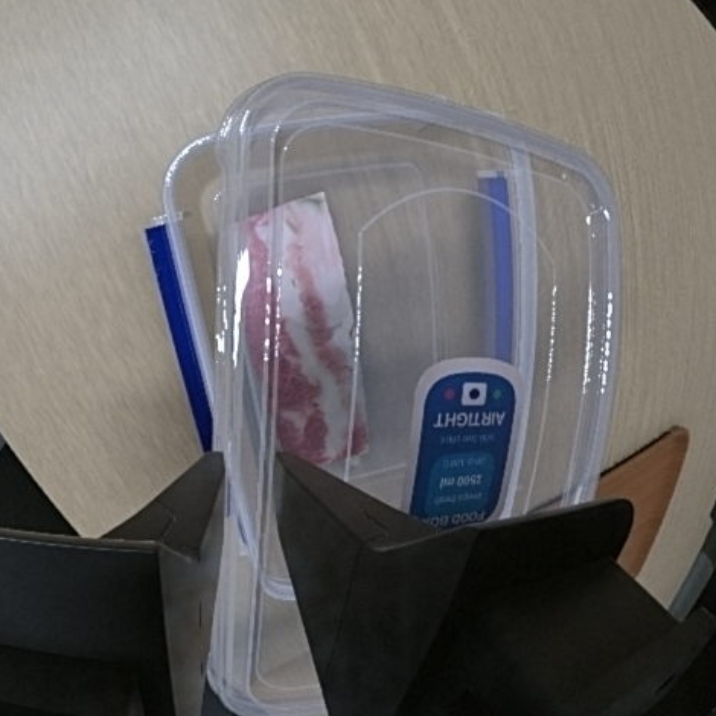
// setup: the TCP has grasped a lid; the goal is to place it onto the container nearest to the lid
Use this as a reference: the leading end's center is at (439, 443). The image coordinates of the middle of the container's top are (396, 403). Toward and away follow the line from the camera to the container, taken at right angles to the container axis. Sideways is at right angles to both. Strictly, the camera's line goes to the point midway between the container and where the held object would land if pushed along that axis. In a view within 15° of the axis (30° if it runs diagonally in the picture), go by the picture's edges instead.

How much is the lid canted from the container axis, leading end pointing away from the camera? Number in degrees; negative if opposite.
+9.3
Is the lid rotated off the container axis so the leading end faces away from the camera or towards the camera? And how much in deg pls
9.3° away
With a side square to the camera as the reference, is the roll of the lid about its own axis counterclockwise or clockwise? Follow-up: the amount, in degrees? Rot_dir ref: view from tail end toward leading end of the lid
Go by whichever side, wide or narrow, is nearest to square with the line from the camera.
26.0° counterclockwise
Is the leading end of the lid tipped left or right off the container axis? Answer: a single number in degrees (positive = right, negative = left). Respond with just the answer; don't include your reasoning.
-11.3
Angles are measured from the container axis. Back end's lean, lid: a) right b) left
a
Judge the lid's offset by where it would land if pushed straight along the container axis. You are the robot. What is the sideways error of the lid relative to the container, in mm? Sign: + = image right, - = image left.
+2 mm
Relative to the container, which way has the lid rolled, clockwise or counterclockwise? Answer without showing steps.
clockwise
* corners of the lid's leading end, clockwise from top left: (217, 79), (589, 166), (518, 646), (204, 699)
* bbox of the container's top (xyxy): [150, 111, 524, 607]
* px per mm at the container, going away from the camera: 2.2
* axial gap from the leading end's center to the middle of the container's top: 30 mm
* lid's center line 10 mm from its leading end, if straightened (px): (453, 460)
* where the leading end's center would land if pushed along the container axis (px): (403, 400)
